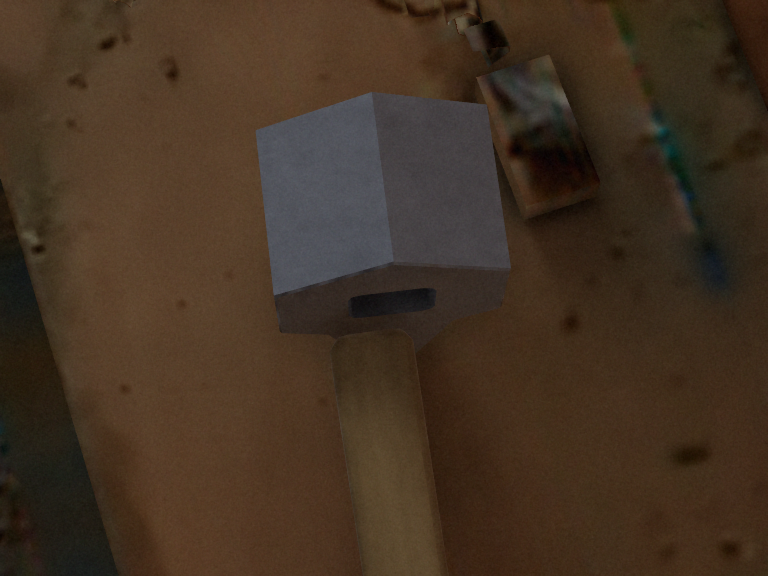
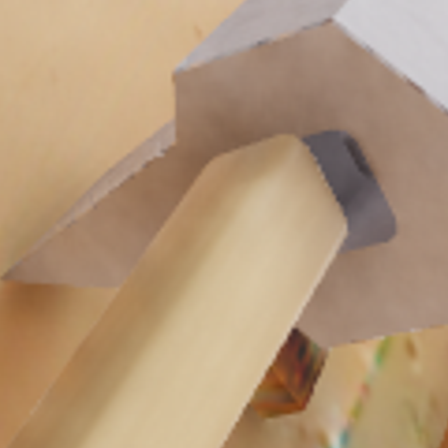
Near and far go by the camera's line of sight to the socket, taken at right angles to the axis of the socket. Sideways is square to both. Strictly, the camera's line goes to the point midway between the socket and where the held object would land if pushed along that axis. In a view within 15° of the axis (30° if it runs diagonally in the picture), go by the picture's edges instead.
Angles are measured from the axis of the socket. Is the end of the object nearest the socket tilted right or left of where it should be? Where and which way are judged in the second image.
left
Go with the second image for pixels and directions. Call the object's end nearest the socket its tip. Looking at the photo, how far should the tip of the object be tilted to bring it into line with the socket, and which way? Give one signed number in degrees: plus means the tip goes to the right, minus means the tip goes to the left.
4°
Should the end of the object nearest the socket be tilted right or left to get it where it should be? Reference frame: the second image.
right
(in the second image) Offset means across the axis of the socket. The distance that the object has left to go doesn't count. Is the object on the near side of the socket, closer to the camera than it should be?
Yes
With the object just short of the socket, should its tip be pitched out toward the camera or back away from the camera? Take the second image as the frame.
Out toward the camera
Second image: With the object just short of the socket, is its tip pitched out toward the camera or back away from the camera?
Back away from the camera
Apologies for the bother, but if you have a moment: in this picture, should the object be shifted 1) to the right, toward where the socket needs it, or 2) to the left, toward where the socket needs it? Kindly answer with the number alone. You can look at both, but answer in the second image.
1
